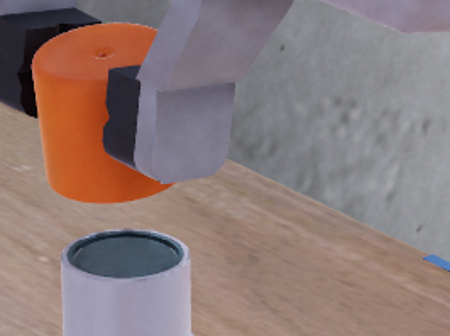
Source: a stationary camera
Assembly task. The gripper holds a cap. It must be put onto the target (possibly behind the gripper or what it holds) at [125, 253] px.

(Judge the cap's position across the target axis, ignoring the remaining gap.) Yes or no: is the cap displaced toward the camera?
No
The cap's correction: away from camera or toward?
Toward the camera.
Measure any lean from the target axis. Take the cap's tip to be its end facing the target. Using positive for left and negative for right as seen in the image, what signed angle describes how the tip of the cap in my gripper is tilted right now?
-5°
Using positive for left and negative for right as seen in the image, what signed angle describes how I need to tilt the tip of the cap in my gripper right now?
5°
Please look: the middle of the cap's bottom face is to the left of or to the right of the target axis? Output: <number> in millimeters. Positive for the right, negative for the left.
-1.1
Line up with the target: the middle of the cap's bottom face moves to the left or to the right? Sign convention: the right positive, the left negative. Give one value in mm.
1.1
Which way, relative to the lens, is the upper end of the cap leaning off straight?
Toward the lens
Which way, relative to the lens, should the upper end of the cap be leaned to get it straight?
Away from the lens
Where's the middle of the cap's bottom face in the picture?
(117, 169)
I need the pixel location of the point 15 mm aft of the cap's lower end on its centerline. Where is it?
(108, 97)
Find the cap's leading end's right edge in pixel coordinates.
(188, 162)
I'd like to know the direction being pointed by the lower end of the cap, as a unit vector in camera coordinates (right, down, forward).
[0.10, 0.85, 0.52]
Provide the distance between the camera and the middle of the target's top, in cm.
54.3 cm
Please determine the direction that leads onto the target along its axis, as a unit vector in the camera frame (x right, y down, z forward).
[0.01, 0.90, 0.44]
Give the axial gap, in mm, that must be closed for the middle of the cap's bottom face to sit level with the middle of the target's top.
16.5 mm
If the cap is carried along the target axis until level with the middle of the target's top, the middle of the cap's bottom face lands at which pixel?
(119, 250)
